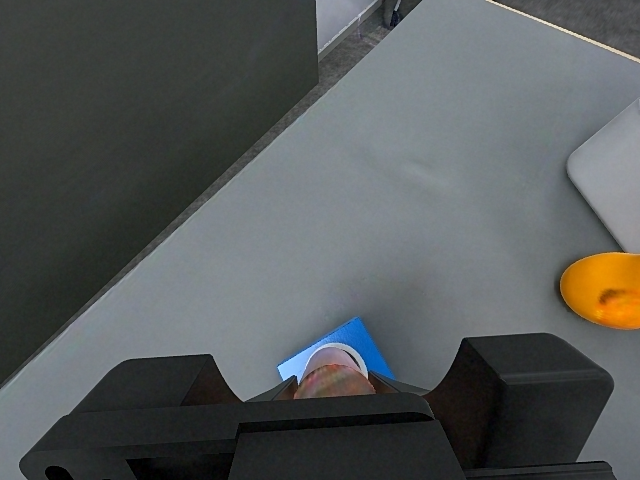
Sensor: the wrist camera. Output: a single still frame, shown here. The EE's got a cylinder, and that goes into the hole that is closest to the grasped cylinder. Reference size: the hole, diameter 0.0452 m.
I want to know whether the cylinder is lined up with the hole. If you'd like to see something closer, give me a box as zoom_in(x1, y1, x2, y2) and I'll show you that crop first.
zoom_in(260, 300, 400, 440)
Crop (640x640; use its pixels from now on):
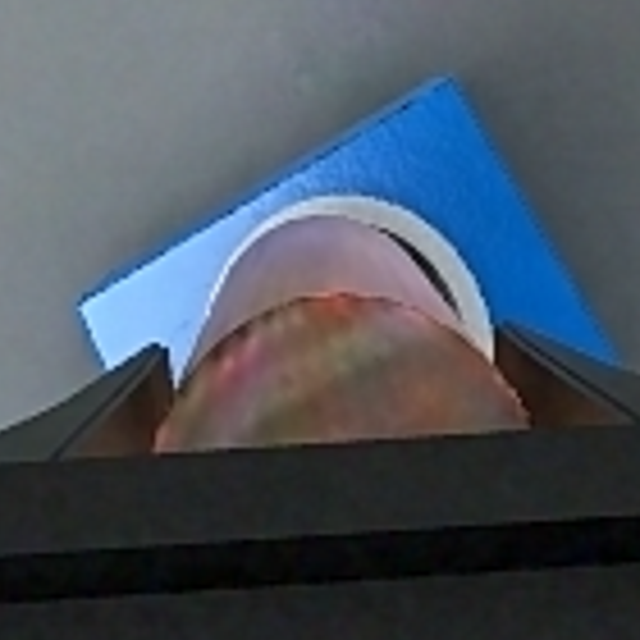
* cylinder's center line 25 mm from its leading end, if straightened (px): [327, 375]
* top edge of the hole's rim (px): [345, 222]
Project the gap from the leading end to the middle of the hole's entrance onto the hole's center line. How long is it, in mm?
Hard to tell when looking along the axis: probably 0 to 16 mm. A side view would settle it.
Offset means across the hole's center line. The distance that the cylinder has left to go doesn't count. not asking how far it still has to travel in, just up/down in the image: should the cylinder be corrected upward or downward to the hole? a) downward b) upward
a
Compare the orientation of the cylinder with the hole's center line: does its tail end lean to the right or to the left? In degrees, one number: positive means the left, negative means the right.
-0.6
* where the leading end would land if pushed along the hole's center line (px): [325, 340]
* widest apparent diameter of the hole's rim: 272 px
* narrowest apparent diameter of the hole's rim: 239 px
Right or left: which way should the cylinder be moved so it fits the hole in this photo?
right
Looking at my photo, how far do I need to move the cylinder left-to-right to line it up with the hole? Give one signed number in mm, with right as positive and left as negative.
+4.2 mm
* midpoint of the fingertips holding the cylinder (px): [324, 361]
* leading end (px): [325, 342]
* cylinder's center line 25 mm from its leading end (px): [329, 373]
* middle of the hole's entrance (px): [347, 353]
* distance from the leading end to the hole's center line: 4.7 mm
